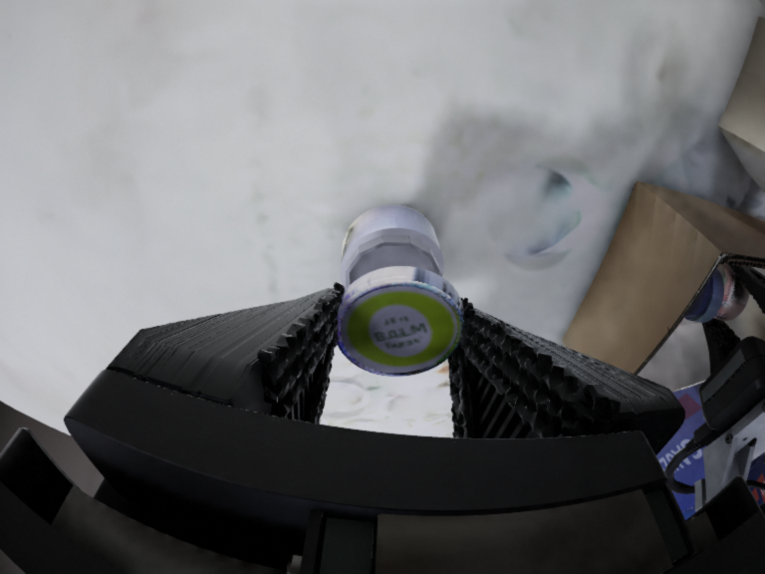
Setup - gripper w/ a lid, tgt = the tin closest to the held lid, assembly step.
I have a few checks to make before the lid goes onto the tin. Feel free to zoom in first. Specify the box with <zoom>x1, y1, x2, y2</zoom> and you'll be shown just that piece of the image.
<zoom>290, 180, 490, 380</zoom>
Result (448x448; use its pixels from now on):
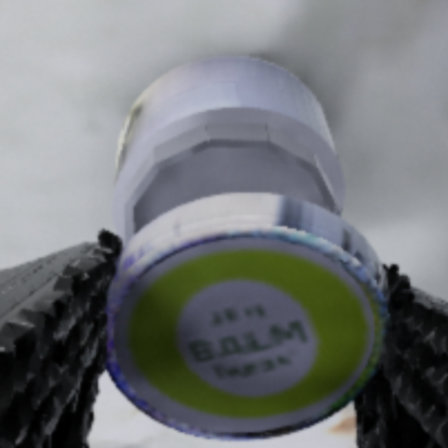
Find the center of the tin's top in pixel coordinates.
(231, 229)
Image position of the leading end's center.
(244, 316)
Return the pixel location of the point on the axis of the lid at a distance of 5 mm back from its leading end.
(243, 339)
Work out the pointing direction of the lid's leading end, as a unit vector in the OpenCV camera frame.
[0.05, -0.56, 0.83]
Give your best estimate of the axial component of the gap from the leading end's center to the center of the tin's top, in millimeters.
19.5
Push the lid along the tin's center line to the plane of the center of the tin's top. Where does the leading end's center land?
(235, 228)
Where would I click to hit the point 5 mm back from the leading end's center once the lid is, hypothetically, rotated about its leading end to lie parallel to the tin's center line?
(247, 342)
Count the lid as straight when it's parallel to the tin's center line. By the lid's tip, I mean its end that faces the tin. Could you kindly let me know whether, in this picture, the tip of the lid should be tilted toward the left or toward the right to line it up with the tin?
The tip should be tilted toward the left.
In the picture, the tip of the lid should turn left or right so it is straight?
left
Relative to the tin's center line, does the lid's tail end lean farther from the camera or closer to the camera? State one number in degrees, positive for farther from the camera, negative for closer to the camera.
-7.2
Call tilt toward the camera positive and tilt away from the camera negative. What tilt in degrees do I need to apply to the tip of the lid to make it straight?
+7.2°
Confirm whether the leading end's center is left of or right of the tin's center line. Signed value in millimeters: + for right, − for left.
0.7
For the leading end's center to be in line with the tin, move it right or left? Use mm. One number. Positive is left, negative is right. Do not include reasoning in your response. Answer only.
0.7
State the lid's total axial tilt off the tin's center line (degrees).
8.5
